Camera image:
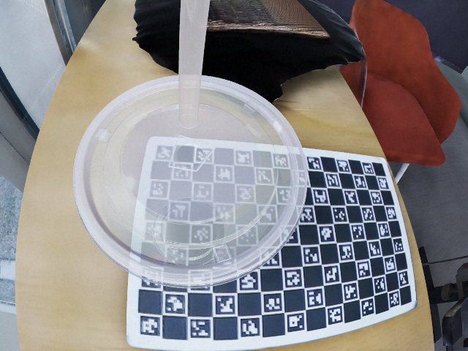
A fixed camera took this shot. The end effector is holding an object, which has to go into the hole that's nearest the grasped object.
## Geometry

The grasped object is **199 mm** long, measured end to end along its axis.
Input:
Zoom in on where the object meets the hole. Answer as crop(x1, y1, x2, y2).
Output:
crop(50, 0, 220, 170)
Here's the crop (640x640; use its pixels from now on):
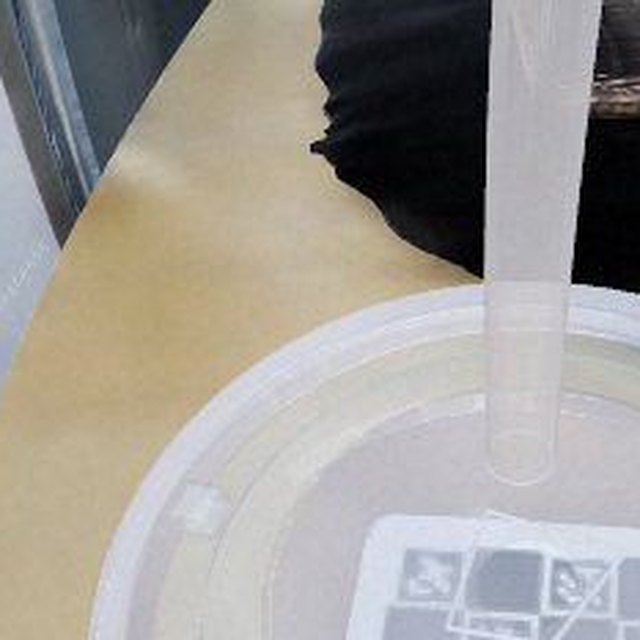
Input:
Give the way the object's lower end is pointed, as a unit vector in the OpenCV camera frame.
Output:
[-0.17, 0.45, 0.88]
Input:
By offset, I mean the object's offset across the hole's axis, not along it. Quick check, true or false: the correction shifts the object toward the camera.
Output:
False
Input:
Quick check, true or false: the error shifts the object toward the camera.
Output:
True
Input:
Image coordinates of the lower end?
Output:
[521, 457]
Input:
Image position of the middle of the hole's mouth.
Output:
[532, 569]
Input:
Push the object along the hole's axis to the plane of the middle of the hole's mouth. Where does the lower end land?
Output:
[522, 597]
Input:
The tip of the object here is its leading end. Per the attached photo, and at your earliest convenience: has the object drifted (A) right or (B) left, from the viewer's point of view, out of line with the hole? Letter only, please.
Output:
B
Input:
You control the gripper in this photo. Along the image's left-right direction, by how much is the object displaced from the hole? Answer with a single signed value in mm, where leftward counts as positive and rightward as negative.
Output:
+1.1 mm
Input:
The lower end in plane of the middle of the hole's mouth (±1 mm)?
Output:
No
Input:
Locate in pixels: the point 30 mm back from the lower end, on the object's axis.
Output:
[535, 145]
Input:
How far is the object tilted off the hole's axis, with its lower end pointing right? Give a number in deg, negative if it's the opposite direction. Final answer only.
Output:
-1
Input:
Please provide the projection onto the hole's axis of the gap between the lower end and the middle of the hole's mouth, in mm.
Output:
22.6 mm
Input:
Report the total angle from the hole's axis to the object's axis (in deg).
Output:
1°
